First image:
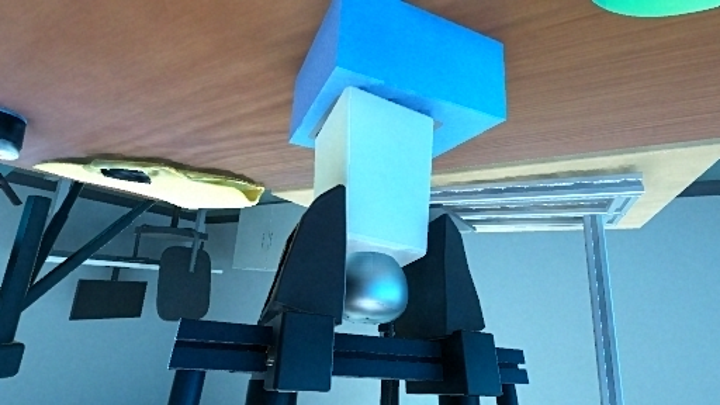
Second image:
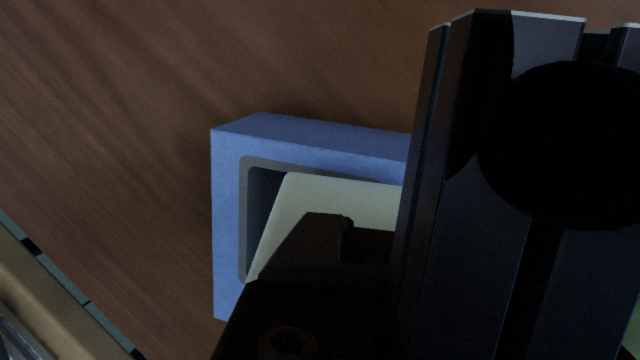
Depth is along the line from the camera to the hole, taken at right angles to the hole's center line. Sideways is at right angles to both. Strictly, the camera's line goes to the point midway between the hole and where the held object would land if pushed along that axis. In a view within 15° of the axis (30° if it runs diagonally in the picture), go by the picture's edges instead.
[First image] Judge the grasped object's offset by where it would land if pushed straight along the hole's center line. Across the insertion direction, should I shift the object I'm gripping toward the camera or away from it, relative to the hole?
I should shift it away from the camera.

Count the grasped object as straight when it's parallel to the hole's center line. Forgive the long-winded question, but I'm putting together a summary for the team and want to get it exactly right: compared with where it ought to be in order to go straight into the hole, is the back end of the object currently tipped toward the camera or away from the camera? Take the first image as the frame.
Toward
